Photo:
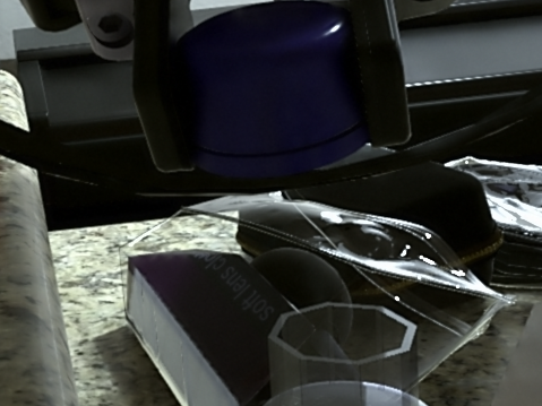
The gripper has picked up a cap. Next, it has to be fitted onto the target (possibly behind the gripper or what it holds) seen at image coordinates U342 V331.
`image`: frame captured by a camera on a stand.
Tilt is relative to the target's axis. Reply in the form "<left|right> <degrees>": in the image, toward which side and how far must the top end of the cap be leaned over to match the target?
right 6
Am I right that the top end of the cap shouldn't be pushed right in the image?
No
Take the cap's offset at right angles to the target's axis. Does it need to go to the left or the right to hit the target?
right
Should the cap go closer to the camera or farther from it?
Farther
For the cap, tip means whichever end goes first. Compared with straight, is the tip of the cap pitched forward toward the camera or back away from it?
The tip is pitched back away from the camera.
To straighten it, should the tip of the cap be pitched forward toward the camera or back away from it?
The tip should be pitched forward toward the camera.
